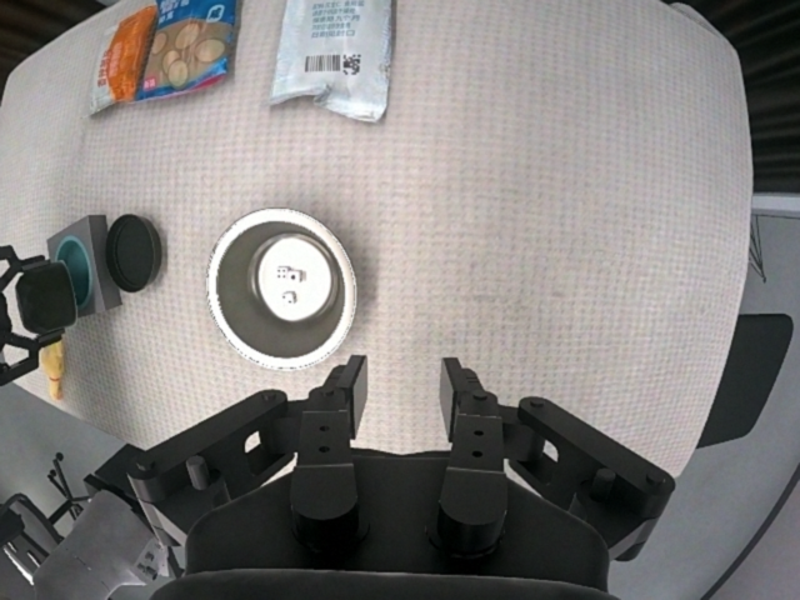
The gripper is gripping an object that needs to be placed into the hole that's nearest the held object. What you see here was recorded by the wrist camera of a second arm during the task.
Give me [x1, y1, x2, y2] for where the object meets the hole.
[0, 210, 190, 400]
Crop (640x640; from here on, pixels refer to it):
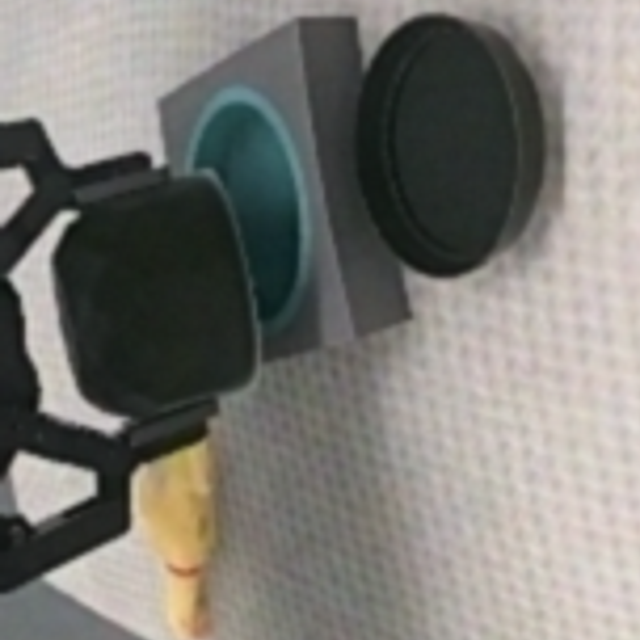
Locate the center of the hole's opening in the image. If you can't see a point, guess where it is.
[242, 214]
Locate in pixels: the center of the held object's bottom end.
[227, 280]
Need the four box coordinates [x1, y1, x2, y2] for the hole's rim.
[190, 101, 300, 322]
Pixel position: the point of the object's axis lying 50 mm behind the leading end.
[104, 315]
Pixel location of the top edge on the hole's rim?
[227, 103]
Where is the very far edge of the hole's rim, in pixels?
[193, 228]
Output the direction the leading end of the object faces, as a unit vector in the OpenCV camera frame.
[0.35, -0.24, 0.90]
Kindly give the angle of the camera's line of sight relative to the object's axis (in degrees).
77 degrees
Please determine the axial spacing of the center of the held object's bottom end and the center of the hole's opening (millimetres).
14.7 mm
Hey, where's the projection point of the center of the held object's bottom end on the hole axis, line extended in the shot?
[211, 221]
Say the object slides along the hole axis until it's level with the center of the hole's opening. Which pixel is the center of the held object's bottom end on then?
[257, 271]
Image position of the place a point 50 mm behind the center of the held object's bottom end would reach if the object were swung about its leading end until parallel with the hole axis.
[117, 312]
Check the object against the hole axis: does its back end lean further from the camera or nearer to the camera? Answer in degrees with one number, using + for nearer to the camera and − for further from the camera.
-19
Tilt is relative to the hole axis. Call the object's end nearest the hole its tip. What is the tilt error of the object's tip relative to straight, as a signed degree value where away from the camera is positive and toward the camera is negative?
-19°
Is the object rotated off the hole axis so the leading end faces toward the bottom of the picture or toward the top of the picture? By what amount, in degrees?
0 degrees
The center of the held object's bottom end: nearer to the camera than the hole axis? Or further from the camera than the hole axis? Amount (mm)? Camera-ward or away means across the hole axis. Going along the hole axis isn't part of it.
Hard to tell from this view: probably between 15.0 mm nearer and 1.0 mm nearer. A closer look or another angle would help.
